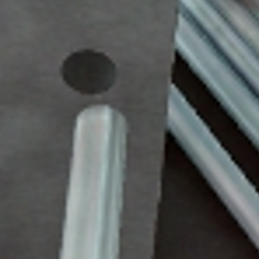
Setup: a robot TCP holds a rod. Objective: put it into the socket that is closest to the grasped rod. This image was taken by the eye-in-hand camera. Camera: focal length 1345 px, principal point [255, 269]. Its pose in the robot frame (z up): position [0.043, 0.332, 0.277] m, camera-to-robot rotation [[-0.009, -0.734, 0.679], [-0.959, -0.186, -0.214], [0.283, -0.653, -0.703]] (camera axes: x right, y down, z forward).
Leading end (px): [101, 124]
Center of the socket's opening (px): [89, 72]
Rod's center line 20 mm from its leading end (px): [95, 185]
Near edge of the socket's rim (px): [91, 50]
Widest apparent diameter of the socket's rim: 57 px
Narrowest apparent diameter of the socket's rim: 44 px
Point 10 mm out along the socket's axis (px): [86, 100]
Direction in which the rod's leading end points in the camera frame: [-0.02, -0.72, 0.69]
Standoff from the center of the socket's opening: 17 mm
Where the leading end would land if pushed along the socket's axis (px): [106, 76]
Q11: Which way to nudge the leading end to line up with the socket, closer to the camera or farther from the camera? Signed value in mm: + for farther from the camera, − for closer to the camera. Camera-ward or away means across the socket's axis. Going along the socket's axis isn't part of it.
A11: -1
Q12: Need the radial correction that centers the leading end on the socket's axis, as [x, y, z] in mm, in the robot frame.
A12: [0.0, 4.1, 0.0]
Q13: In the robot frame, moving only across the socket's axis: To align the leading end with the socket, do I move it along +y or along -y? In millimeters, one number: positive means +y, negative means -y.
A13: 4
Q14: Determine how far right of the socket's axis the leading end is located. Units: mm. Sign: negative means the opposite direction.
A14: 4
